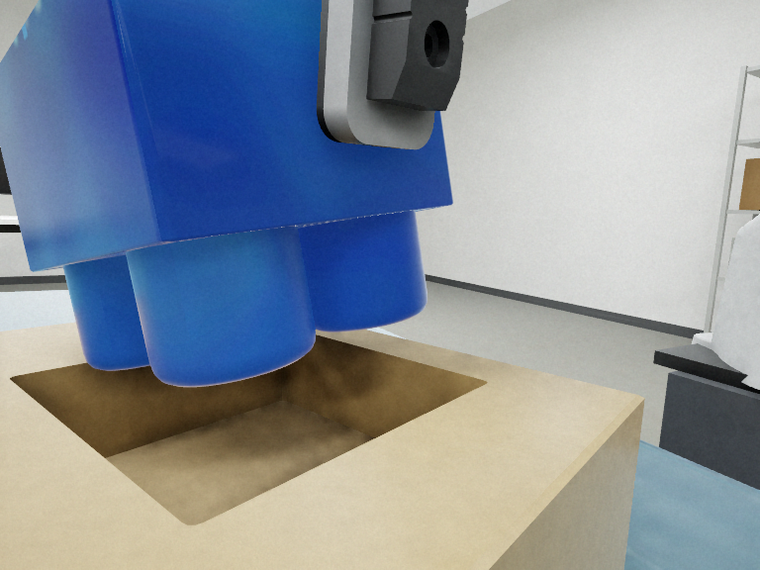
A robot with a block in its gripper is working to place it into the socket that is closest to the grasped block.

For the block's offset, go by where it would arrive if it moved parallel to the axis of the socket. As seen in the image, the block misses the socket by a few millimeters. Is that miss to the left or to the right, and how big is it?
To the right, 1.0 mm
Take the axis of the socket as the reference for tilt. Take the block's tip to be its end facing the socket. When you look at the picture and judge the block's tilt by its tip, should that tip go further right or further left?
The tip should go further left.
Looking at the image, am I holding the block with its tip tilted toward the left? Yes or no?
No
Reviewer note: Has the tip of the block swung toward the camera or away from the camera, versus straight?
The tip has swung 4° toward the camera.
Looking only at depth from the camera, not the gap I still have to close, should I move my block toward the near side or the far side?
Toward the near side.
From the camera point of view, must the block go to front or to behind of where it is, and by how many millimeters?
To front, 8.2 mm
